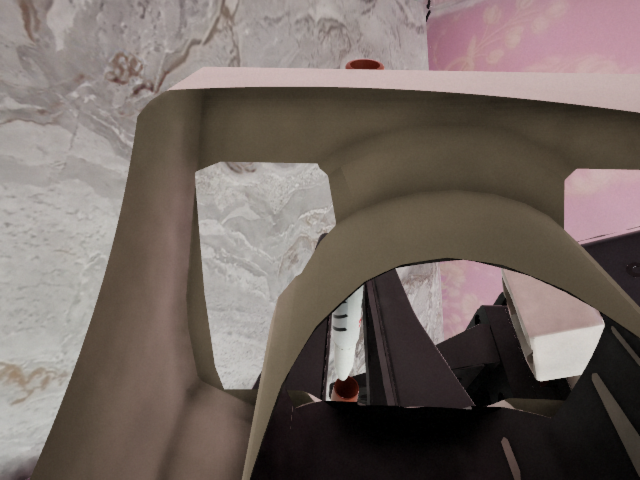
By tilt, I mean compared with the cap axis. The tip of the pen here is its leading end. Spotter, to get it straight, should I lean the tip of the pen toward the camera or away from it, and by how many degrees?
Away from the camera, 5°
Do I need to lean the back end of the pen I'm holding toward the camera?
Yes.
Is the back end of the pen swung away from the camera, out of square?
Yes
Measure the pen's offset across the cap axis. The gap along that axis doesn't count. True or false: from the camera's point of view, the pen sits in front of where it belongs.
False
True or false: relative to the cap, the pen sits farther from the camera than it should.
True
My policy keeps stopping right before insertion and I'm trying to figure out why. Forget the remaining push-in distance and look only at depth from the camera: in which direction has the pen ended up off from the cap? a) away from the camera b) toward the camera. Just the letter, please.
a
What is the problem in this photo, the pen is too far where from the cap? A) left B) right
A
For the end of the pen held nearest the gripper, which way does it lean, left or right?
left
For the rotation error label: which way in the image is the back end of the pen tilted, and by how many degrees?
Left, 4°
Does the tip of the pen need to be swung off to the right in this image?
No.
